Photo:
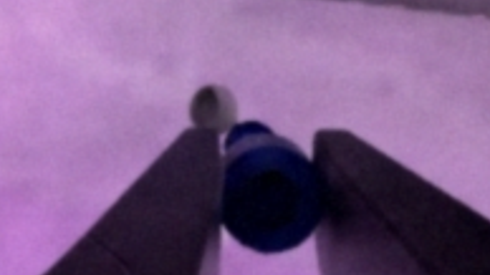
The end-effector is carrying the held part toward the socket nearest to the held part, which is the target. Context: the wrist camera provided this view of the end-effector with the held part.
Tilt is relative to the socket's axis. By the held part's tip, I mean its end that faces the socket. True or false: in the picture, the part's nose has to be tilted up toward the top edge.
False
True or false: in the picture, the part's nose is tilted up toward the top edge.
True
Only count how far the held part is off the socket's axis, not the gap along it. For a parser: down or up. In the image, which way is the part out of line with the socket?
down
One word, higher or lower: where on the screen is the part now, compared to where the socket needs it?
lower
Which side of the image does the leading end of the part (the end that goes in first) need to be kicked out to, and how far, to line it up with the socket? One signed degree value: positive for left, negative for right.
12°
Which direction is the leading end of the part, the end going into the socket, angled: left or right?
right
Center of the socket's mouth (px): (214, 109)
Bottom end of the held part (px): (250, 147)
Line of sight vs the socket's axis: 15 deg
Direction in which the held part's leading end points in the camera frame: [0.00, -0.01, 1.00]
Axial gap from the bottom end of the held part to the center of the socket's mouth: 27 mm
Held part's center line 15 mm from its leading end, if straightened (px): (283, 160)
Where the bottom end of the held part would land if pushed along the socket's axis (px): (206, 130)
